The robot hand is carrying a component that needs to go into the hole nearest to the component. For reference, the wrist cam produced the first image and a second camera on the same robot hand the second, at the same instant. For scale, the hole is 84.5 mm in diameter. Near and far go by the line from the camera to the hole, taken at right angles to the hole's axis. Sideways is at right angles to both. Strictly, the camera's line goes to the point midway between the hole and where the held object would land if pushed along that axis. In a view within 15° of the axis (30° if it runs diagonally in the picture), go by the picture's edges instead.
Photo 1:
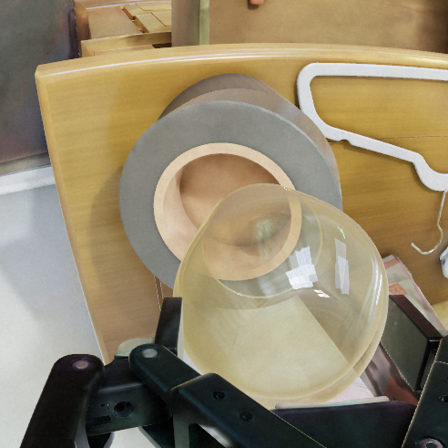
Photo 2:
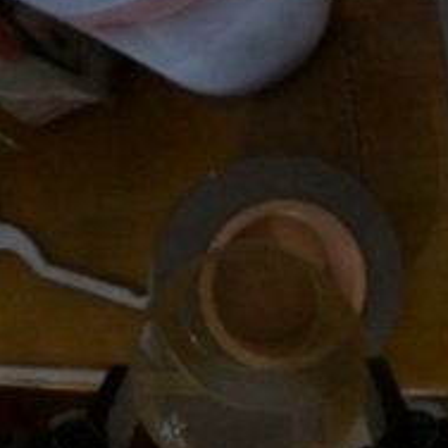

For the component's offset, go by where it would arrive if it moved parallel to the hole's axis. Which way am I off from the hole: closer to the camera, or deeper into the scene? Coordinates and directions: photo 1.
Closer to the camera.
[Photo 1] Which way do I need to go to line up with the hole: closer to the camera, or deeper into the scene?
Deeper into the scene.
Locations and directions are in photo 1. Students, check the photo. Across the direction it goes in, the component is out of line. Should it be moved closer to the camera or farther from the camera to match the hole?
Farther
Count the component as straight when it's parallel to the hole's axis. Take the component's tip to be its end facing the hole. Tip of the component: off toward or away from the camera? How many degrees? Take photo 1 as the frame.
Away, 12.3°
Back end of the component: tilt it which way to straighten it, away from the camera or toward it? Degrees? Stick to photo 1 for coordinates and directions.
Away from the camera, 12.3°
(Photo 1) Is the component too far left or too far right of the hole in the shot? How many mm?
Right, 26.3 mm
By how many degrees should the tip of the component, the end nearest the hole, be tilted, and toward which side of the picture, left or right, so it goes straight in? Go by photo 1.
10.7° to the right
